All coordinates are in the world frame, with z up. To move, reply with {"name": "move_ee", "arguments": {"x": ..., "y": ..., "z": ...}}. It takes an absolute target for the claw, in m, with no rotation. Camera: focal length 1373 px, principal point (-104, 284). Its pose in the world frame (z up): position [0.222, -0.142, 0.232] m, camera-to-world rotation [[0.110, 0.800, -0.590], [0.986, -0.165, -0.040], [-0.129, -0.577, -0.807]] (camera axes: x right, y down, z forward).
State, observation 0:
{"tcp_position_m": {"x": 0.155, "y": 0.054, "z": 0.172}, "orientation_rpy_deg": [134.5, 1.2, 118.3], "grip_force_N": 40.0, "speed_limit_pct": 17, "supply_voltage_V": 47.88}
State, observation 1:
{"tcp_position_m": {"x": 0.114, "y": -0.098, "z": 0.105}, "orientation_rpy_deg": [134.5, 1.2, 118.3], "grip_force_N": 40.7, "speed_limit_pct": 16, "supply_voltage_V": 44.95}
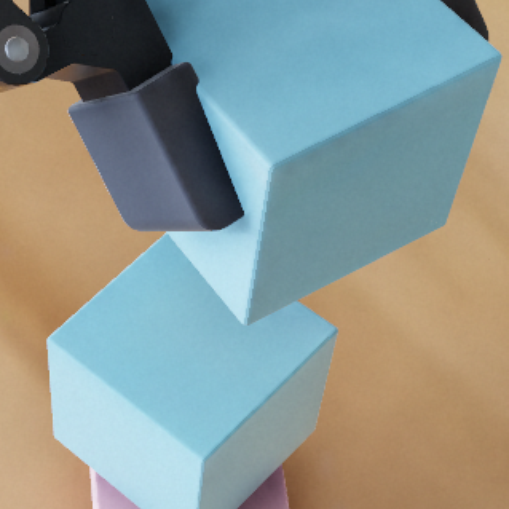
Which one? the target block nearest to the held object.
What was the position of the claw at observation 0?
{"x": 0.155, "y": 0.054, "z": 0.172}
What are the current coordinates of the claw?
{"x": 0.114, "y": -0.098, "z": 0.105}
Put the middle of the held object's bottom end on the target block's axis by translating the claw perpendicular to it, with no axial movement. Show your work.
Now at {"x": 0.114, "y": -0.098, "z": 0.105}
Move by {"x": 0.000, "y": -0.009, "z": 0.000}
x: 0.114 + 0.000 = 0.114
y: -0.098 - 0.009 = -0.107
z: 0.105 + 0.000 = 0.105
So: {"name": "move_ee", "arguments": {"x": 0.114, "y": -0.107, "z": 0.105}}
